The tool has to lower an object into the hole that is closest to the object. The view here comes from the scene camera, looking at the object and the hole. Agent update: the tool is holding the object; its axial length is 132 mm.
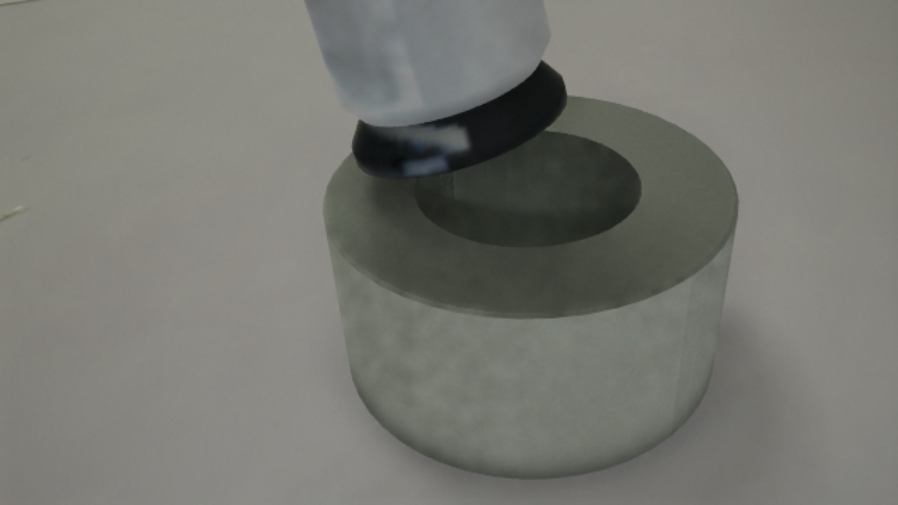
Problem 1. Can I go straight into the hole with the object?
Not yet. Swing the object's tail end 14.1° right and 6.0° closer to the camera, pivoting on its lower end. Move the object 0.013 m right and 0.004 m closer to the camera. Then push it straight in.
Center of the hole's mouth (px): (526, 183)
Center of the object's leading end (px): (459, 124)
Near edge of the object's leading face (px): (454, 172)
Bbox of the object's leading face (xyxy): [356, 78, 567, 179]
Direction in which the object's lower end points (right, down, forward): [0.30, 0.83, 0.47]
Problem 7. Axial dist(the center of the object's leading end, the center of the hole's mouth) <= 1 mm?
No
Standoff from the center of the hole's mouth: 0.012 m
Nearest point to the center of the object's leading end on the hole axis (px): (525, 132)
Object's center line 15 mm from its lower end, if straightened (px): (455, 54)
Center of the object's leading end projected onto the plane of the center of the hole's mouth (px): (462, 175)
